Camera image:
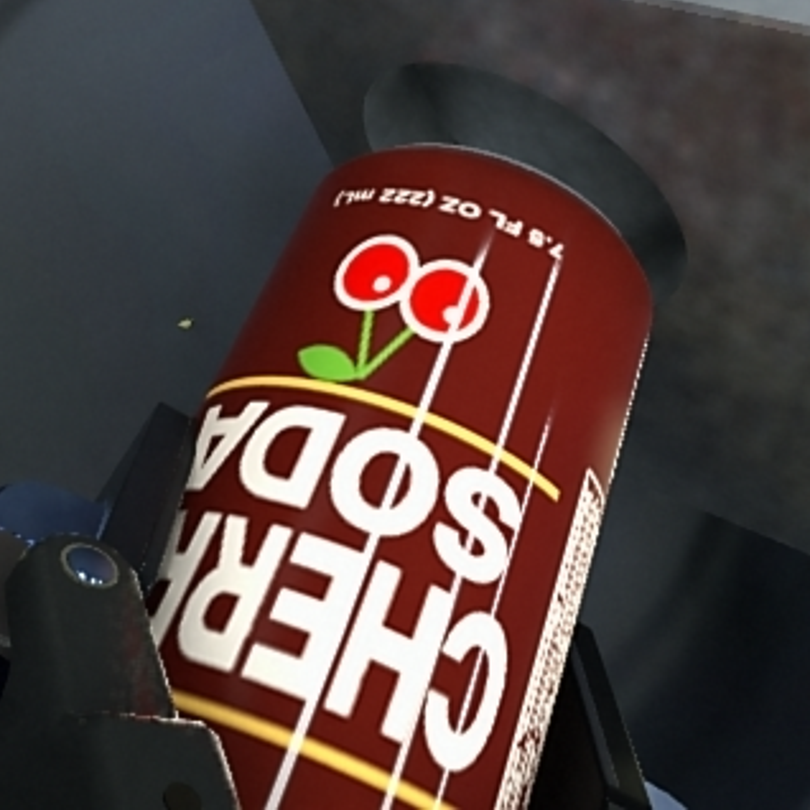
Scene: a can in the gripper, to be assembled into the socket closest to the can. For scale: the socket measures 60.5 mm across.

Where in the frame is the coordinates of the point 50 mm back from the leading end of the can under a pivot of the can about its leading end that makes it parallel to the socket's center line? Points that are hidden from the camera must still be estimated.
(313, 519)

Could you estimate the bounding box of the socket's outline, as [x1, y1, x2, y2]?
[363, 62, 686, 310]

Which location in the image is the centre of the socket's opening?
(517, 195)

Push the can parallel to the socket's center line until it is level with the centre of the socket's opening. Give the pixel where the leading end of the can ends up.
(513, 201)

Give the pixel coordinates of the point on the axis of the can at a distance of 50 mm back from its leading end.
(372, 539)

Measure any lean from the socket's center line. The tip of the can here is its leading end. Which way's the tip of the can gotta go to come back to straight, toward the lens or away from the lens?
Toward

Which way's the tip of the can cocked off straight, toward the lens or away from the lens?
Away

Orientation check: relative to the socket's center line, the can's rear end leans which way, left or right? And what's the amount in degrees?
Right, 10°

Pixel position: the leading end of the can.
(487, 243)

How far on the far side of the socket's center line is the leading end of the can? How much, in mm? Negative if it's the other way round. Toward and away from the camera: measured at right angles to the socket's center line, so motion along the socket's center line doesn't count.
2.6
